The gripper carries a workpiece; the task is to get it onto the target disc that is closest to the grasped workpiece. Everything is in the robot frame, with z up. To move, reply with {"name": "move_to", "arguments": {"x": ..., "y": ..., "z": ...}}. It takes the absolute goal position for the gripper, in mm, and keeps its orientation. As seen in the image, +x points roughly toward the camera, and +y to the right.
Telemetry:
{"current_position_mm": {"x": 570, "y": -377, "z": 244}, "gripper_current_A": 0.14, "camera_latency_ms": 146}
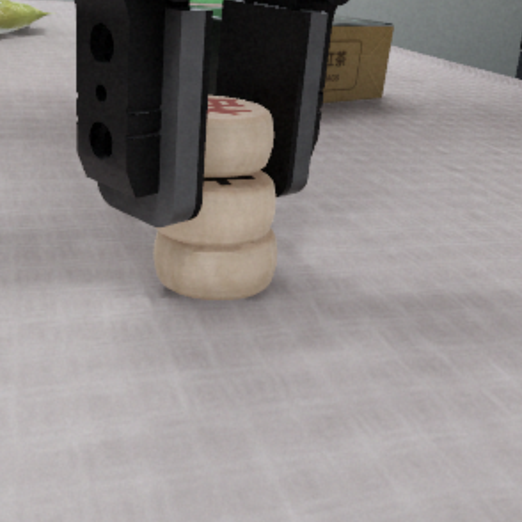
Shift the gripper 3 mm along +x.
{"name": "move_to", "arguments": {"x": 573, "y": -377, "z": 244}}
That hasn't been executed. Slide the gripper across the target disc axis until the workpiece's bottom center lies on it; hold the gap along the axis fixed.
{"name": "move_to", "arguments": {"x": 572, "y": -375, "z": 244}}
